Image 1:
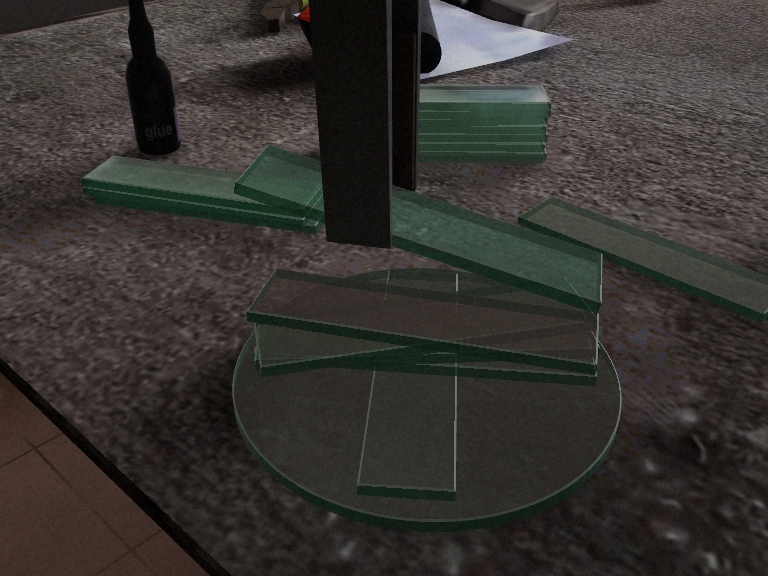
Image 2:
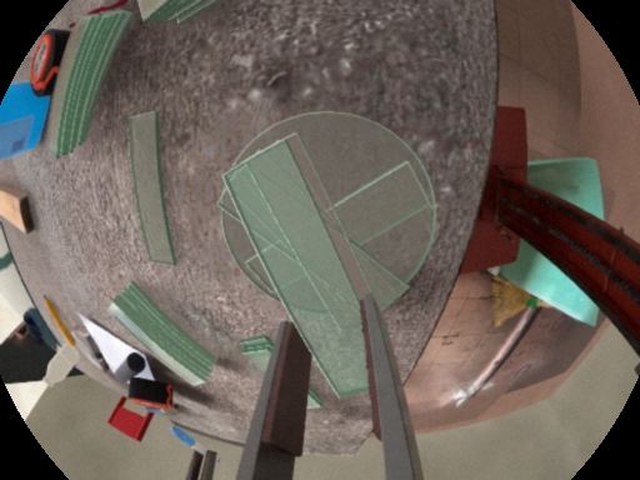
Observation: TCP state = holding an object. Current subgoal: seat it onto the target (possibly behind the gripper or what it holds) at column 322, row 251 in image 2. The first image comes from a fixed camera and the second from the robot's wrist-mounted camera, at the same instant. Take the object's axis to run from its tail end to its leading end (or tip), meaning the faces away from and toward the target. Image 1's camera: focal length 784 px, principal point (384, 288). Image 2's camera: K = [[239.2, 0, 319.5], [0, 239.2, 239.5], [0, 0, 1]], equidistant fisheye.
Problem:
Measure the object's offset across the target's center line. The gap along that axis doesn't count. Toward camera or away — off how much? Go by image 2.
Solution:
2.4 mm away from the camera.
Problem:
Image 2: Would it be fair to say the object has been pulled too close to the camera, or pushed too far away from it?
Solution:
pushed
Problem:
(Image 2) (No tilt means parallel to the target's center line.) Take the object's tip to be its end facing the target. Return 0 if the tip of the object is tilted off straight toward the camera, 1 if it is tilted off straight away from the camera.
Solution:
1
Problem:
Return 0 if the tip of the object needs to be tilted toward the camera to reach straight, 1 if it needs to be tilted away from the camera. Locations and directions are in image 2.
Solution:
0
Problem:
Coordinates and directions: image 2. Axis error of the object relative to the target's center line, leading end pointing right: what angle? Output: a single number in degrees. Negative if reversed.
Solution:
6
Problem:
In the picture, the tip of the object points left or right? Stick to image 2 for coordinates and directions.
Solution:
right
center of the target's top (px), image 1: (424, 311)
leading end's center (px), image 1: (421, 229)
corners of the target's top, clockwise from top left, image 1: (276, 268), (599, 311), (598, 363), (247, 312)
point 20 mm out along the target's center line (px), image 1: (425, 263)
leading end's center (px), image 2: (317, 292)
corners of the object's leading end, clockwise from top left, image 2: (227, 175), (287, 140), (393, 379), (339, 392)
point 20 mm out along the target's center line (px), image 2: (320, 271)
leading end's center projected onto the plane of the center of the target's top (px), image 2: (322, 254)
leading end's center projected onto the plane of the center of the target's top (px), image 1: (418, 309)
